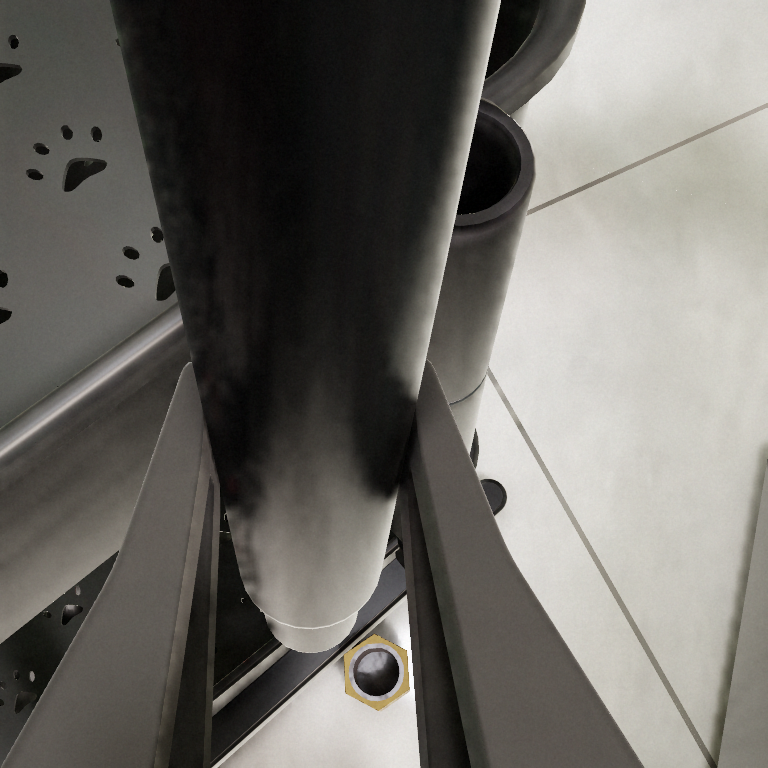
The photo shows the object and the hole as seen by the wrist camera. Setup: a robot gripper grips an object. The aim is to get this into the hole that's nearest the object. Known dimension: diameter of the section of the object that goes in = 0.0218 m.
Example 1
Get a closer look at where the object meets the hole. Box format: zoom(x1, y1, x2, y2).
zoom(140, 420, 450, 730)
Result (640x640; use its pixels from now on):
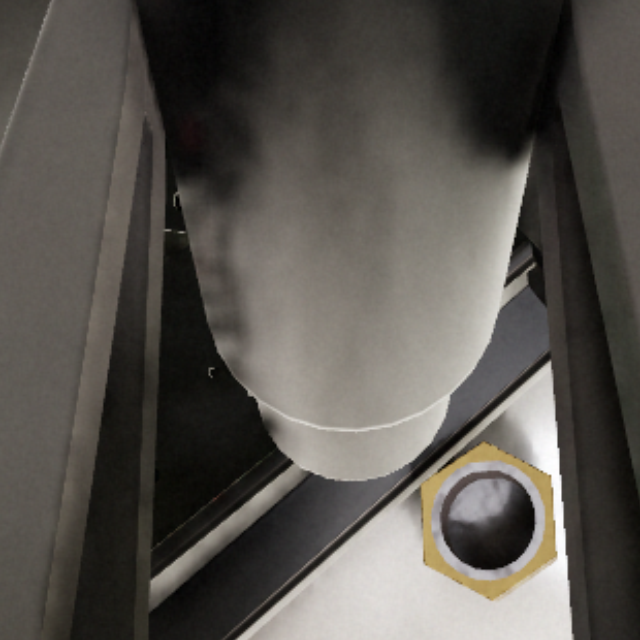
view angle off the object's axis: 16 degrees
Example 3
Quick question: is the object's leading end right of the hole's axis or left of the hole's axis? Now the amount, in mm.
2 mm left
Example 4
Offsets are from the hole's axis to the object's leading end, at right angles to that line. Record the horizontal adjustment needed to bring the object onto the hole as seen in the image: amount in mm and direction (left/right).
2 mm right
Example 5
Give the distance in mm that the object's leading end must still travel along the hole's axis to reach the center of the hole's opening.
Hard to tell when looking along the axis: about 283 to 336 mm. A side view would help.
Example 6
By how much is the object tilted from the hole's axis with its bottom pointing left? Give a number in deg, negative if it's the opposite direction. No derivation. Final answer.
6
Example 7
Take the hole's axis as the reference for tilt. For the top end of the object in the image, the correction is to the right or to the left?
left
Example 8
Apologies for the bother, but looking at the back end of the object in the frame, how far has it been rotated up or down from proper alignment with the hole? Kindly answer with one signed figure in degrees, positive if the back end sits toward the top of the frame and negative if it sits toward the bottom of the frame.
+10°
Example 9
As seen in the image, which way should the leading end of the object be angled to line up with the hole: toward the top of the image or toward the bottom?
top
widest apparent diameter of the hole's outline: 100 px
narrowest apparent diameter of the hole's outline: 95 px
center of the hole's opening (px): [487, 519]
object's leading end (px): [354, 385]
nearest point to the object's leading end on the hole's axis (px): [371, 385]
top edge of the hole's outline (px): [488, 469]
